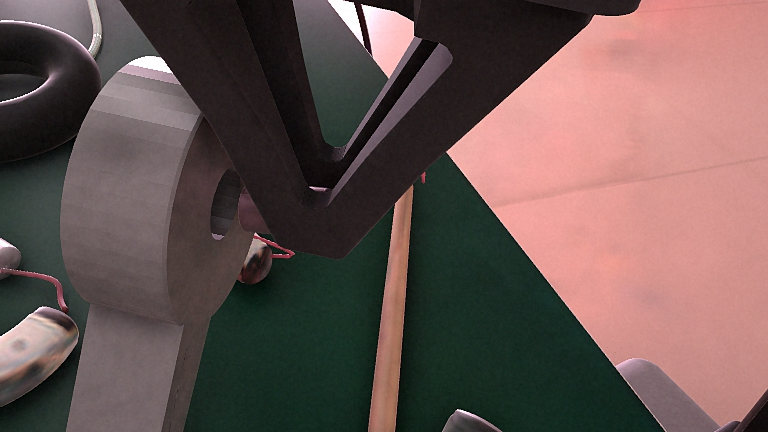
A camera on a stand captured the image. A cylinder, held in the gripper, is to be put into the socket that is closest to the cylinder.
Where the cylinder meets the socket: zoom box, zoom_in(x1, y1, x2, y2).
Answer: zoom_in(150, 130, 300, 280)
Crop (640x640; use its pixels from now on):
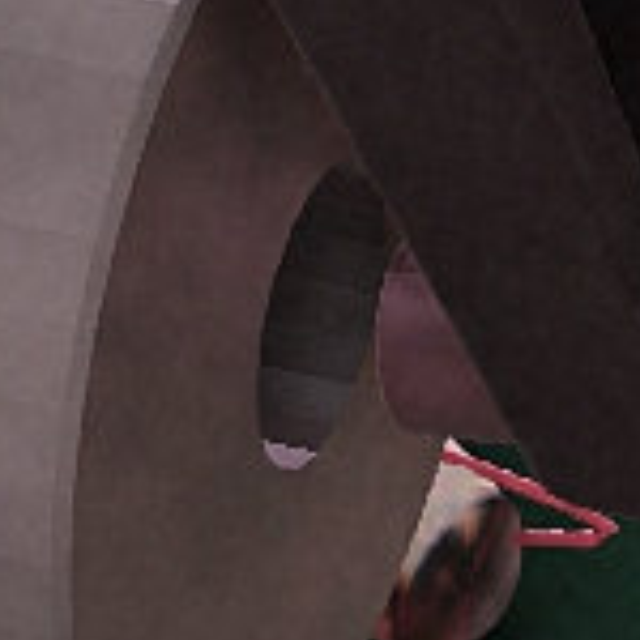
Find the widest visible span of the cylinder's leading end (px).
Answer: 216
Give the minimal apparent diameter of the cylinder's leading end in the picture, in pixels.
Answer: 81
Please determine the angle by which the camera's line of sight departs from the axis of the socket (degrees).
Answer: 71
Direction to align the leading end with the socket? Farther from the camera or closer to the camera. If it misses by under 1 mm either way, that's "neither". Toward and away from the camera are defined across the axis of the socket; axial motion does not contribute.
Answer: closer
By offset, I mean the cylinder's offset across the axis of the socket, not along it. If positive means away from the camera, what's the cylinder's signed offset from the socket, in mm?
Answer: +4.0 mm
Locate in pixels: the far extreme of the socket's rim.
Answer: x=374, y=324
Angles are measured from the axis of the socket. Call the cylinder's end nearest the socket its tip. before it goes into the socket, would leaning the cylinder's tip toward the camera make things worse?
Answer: no
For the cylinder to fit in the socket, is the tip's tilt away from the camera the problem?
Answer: Yes
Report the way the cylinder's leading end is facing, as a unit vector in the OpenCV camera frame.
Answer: [-0.98, -0.09, 0.17]
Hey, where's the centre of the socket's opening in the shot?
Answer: x=324, y=312
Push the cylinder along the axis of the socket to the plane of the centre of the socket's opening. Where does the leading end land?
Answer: x=352, y=311
